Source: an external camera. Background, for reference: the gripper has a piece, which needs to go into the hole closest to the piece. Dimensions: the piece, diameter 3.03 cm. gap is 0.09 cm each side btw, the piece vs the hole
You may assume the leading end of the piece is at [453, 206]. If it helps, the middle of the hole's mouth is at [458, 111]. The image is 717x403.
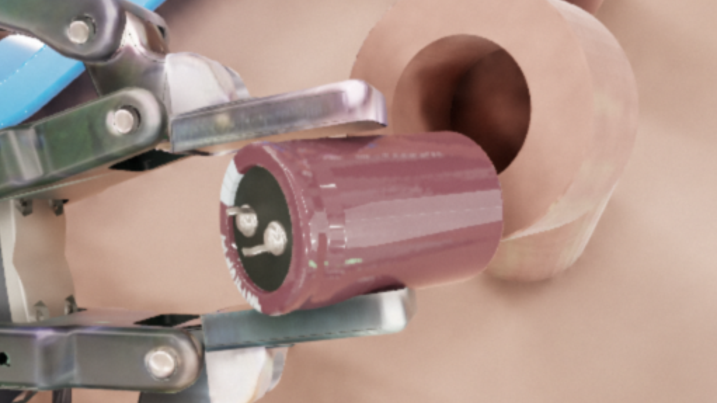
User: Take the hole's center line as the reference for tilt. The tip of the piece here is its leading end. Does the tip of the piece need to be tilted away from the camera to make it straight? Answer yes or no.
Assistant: yes

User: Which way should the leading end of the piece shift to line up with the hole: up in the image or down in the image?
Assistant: up

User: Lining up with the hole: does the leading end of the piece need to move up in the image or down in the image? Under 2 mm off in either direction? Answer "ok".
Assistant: up

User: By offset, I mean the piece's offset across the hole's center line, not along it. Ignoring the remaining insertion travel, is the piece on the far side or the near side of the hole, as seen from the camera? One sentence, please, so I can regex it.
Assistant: It is on the near side.
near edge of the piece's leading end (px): [507, 209]
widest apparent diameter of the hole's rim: 154 px
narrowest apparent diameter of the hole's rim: 138 px
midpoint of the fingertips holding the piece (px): [396, 212]
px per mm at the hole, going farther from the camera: 4.4
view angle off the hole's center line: 25°
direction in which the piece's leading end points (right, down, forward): [0.82, -0.10, 0.57]
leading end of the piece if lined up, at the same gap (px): [440, 110]
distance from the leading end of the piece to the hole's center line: 19.5 mm
